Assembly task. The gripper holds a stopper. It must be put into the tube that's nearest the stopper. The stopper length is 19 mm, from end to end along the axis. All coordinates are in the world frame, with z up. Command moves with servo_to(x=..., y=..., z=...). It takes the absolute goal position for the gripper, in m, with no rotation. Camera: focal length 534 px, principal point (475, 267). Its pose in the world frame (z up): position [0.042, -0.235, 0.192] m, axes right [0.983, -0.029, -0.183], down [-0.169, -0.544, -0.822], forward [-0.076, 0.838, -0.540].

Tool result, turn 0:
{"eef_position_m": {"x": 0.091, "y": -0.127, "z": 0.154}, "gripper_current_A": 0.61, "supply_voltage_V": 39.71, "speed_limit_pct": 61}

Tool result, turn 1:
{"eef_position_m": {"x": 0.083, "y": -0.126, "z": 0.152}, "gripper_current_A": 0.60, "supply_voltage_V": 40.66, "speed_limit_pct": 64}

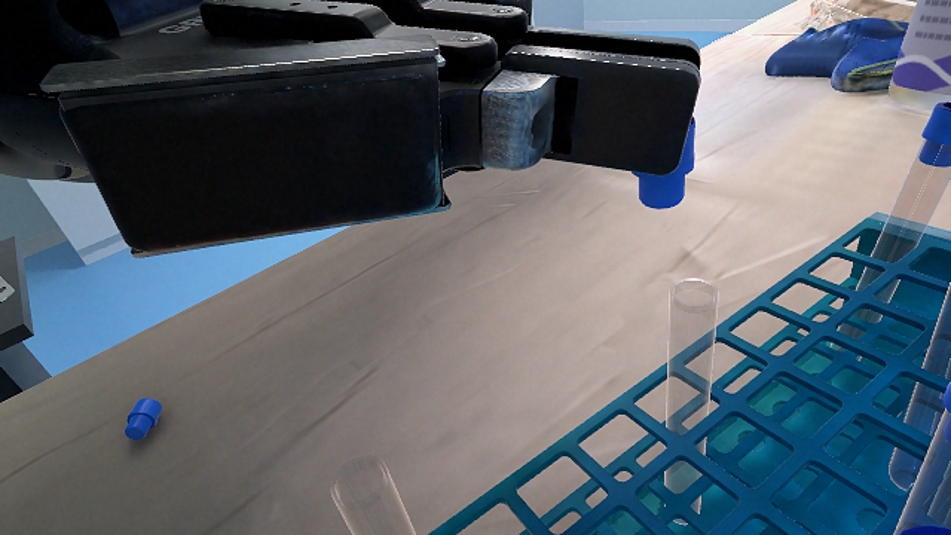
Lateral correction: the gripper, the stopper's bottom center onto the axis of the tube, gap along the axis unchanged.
servo_to(x=0.091, y=-0.128, z=0.152)
